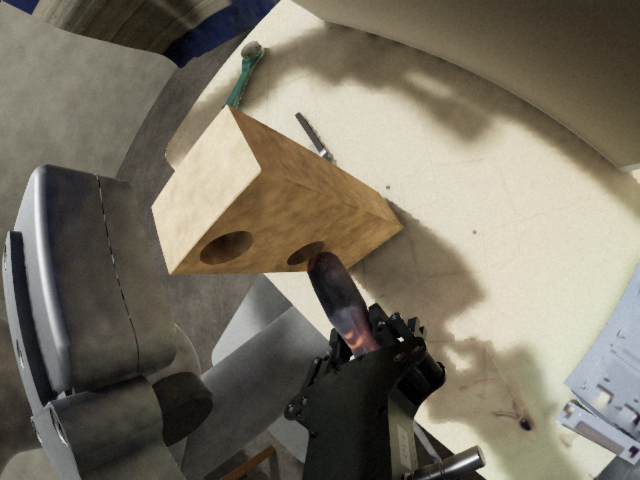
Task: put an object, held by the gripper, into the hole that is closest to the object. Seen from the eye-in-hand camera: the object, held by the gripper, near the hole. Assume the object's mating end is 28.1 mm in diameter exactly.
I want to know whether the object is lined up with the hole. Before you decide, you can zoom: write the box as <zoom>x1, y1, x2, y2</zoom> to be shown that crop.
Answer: <zoom>250, 210, 420, 380</zoom>
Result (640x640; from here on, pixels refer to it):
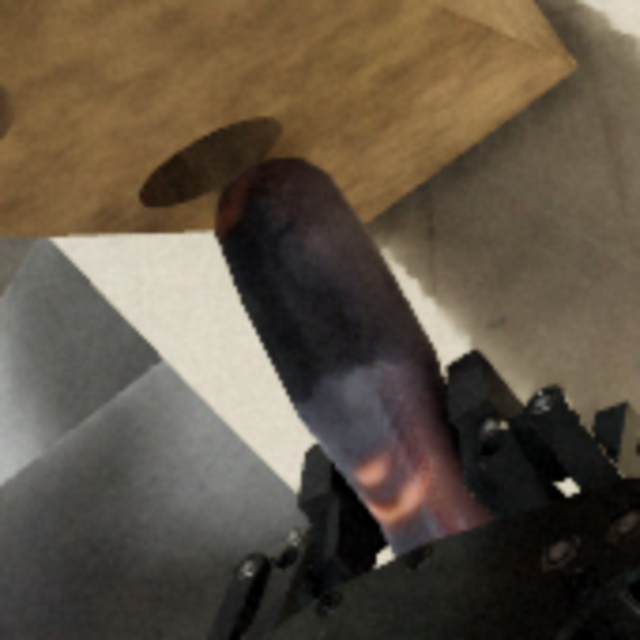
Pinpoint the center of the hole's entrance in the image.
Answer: (211, 164)
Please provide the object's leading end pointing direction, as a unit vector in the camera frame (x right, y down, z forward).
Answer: [-0.46, -0.81, 0.36]
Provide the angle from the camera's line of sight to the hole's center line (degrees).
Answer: 71
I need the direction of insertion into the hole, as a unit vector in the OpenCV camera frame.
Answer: [-0.47, -0.81, 0.35]
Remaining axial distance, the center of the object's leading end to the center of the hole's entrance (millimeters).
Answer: 0.9 mm
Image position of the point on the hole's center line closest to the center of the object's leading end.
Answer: (213, 168)
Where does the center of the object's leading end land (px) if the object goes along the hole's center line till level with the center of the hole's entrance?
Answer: (250, 167)
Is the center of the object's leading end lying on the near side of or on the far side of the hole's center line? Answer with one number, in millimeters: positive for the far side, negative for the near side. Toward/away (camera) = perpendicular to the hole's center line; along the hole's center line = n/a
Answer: +13.4
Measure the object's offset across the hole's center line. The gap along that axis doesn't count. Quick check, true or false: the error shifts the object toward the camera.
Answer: False
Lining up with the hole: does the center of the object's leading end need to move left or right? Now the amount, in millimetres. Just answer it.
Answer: 6.3 mm left
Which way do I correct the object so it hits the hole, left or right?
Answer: left
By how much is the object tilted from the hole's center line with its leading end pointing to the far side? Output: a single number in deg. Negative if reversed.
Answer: +1
